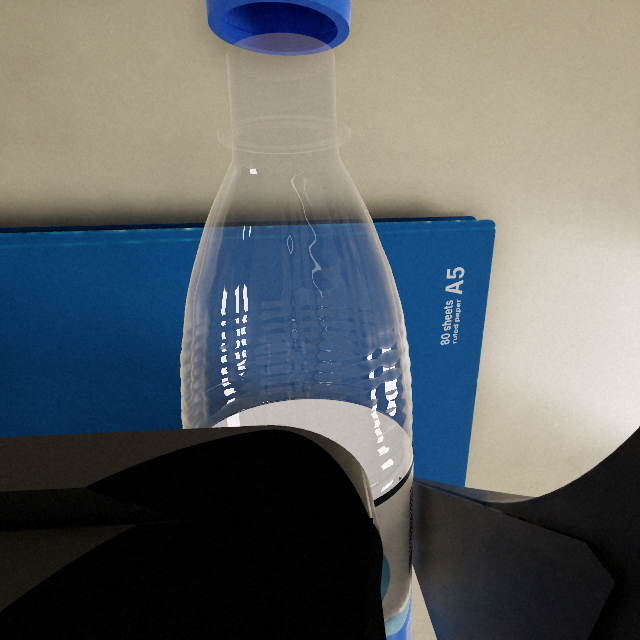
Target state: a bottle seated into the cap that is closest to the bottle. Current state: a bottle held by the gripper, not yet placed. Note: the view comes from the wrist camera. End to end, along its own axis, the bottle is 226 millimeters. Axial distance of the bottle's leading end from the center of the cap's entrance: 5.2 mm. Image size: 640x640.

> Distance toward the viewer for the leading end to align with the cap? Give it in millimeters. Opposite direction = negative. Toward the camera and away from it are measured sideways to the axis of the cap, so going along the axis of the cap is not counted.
+2.1
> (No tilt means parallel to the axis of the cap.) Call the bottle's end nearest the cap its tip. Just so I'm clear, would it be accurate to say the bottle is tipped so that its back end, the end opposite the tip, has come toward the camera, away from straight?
Yes
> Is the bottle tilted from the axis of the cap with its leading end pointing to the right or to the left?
Left
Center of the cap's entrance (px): (279, 30)
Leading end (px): (281, 59)
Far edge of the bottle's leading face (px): (281, 80)
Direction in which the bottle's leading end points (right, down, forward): [-0.04, -0.98, -0.21]
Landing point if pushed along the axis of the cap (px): (281, 34)
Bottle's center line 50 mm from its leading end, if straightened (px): (282, 272)
